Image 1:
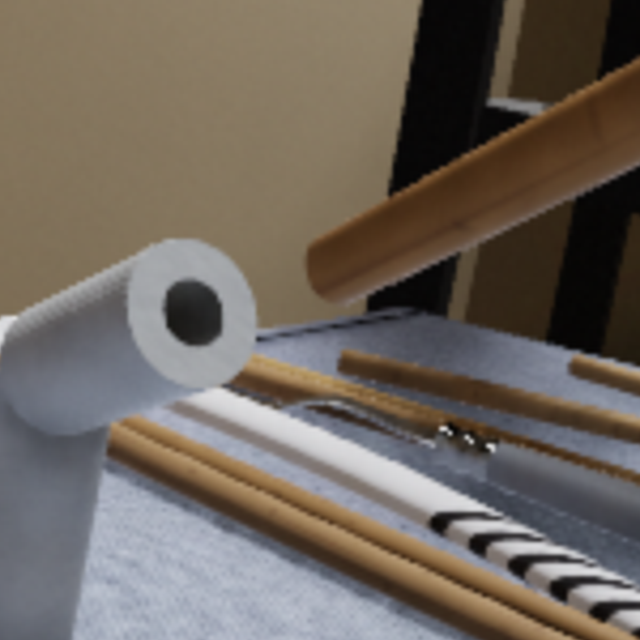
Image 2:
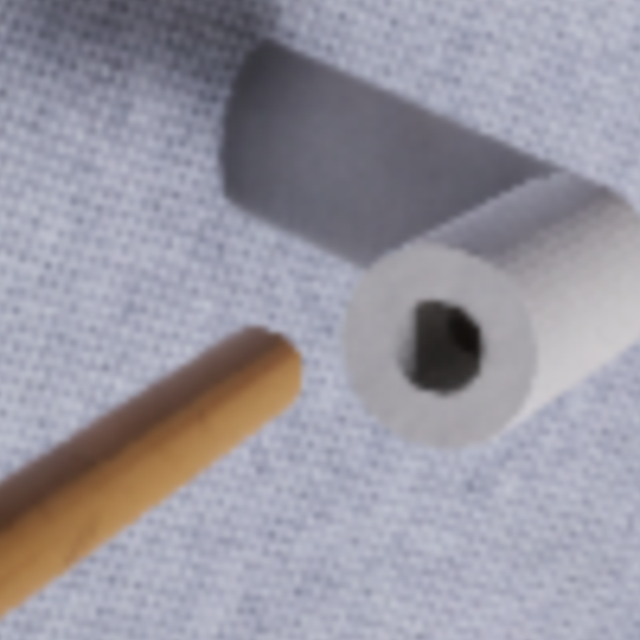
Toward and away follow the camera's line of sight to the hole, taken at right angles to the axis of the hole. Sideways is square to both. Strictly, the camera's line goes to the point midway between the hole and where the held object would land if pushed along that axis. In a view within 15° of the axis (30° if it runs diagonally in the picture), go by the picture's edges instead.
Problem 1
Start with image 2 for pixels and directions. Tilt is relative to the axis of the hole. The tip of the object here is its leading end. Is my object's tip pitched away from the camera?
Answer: Yes.
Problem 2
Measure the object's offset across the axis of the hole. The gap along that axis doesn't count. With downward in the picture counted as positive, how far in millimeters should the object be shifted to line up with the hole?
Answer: +4.9 mm
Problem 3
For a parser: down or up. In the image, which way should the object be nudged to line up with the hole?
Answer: down
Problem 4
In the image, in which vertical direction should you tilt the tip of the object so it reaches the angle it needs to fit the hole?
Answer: Down
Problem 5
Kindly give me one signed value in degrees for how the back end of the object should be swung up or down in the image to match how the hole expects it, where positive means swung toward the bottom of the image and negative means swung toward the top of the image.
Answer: -3°
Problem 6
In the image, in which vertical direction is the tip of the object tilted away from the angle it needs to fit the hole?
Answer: Up
